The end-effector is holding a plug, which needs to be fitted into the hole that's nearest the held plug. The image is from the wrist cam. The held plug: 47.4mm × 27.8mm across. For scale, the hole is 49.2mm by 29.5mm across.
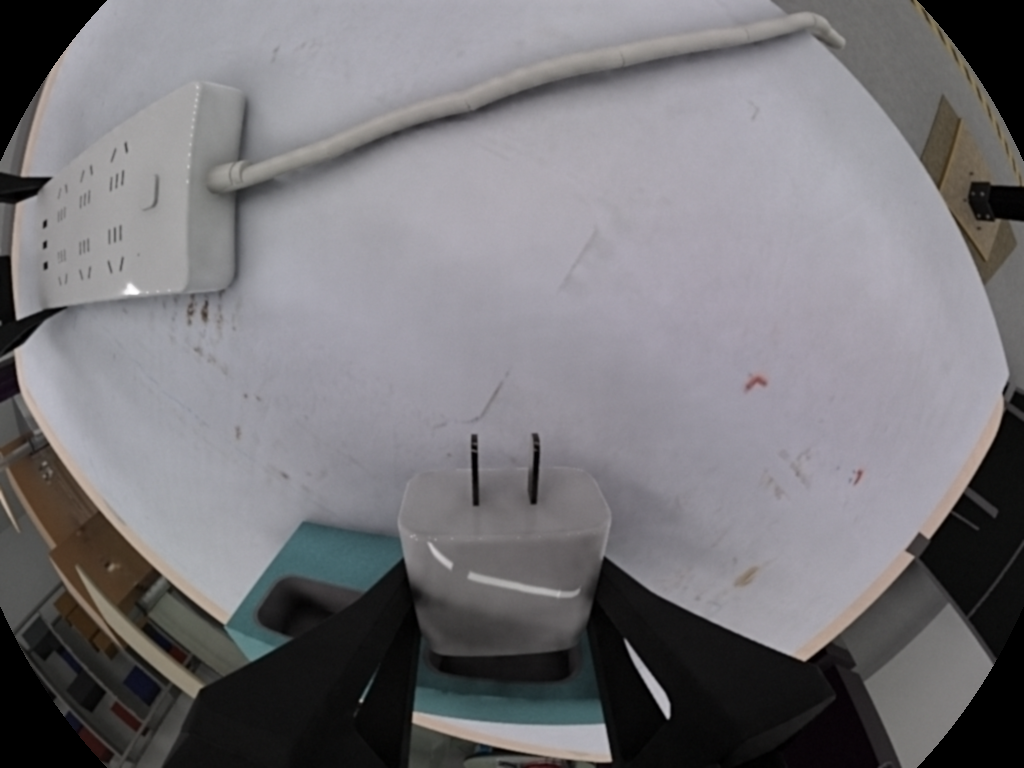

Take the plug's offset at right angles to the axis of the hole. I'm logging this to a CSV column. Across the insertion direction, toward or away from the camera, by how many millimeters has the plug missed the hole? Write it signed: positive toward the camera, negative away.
2.6
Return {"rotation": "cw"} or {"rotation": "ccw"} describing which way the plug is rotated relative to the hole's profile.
{"rotation": "ccw"}
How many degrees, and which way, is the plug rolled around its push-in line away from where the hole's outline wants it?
8.8° counterclockwise.
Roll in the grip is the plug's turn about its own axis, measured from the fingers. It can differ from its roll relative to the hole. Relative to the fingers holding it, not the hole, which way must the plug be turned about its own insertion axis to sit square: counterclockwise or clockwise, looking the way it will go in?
Clockwise
